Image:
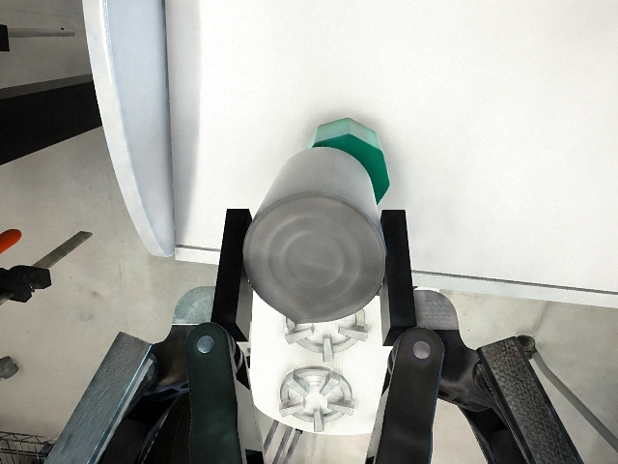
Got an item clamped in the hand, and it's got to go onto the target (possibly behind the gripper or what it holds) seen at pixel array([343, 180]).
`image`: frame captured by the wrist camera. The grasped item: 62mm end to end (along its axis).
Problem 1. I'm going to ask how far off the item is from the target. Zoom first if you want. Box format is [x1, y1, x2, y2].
[250, 100, 450, 300]
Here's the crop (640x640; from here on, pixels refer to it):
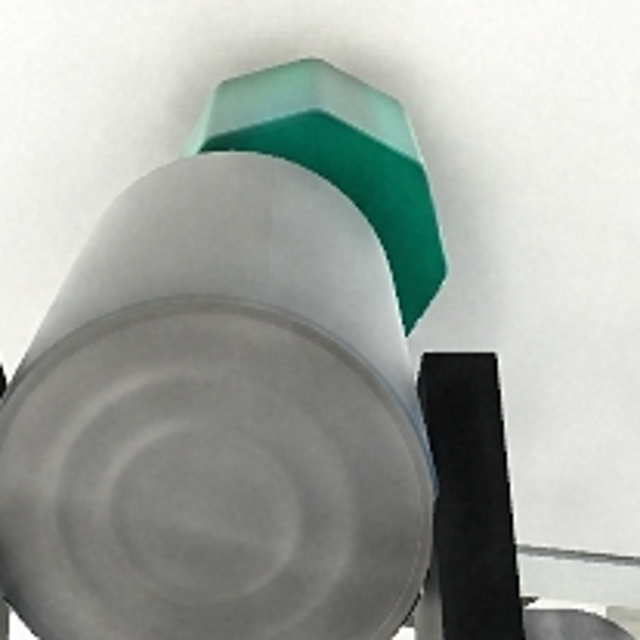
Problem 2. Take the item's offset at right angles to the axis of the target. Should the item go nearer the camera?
Yes
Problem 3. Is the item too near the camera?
No
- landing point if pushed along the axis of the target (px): (234, 288)
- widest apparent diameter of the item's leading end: 322 px
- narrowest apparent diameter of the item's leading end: 305 px
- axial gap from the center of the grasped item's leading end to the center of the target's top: 9 mm
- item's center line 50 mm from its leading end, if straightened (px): (212, 480)
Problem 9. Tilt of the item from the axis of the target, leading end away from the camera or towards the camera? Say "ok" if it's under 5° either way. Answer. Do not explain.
ok
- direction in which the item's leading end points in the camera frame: [0.07, -0.39, 0.92]
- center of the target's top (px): (299, 259)
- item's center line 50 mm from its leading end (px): (210, 467)
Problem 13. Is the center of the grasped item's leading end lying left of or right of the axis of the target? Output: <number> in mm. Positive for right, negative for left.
-9
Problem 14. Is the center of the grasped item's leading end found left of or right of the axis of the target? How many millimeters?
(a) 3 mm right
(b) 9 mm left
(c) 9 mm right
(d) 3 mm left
b
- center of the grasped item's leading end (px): (232, 309)
